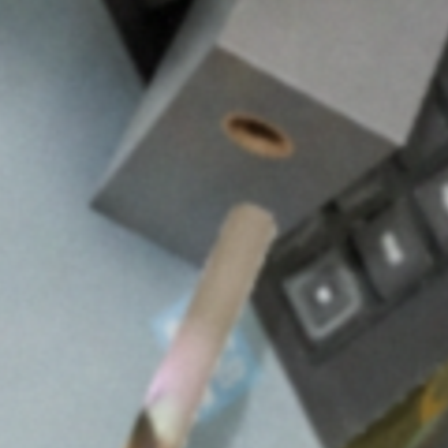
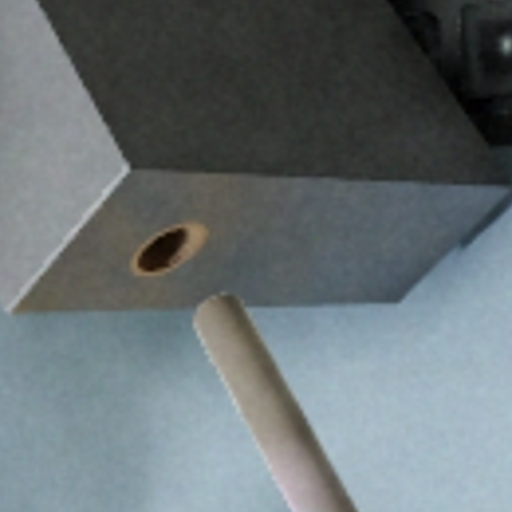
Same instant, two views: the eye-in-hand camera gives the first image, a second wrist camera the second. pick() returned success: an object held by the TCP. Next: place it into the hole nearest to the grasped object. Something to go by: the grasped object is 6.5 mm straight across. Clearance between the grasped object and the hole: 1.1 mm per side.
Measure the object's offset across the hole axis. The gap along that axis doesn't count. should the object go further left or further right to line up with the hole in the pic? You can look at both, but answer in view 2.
further left
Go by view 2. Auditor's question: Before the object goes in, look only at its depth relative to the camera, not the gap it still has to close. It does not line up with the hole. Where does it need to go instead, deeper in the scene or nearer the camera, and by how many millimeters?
Deeper in the scene, 4 mm
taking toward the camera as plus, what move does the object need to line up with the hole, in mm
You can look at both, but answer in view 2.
-4 mm
